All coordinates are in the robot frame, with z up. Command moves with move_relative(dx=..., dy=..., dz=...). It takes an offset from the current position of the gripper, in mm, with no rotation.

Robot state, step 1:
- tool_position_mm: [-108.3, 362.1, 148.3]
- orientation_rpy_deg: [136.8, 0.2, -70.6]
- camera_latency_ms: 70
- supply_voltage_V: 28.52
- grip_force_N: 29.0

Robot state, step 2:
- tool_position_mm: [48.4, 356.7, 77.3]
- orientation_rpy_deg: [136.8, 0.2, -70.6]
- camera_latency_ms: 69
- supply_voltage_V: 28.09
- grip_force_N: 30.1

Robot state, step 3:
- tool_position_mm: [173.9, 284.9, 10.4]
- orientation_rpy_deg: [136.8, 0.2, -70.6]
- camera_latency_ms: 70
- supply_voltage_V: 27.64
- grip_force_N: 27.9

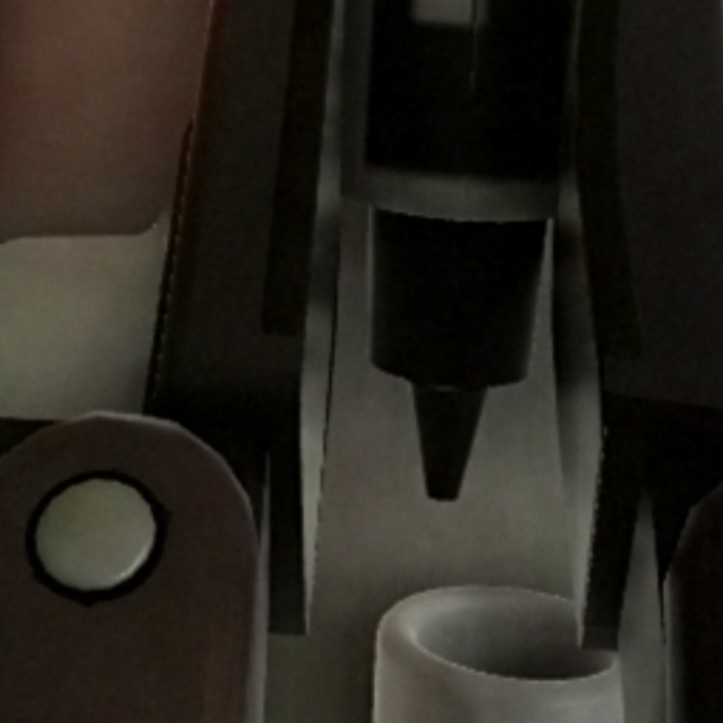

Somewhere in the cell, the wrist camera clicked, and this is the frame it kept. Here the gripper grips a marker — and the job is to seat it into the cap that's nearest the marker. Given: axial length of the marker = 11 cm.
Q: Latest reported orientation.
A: [136.8, 0.2, -70.6]
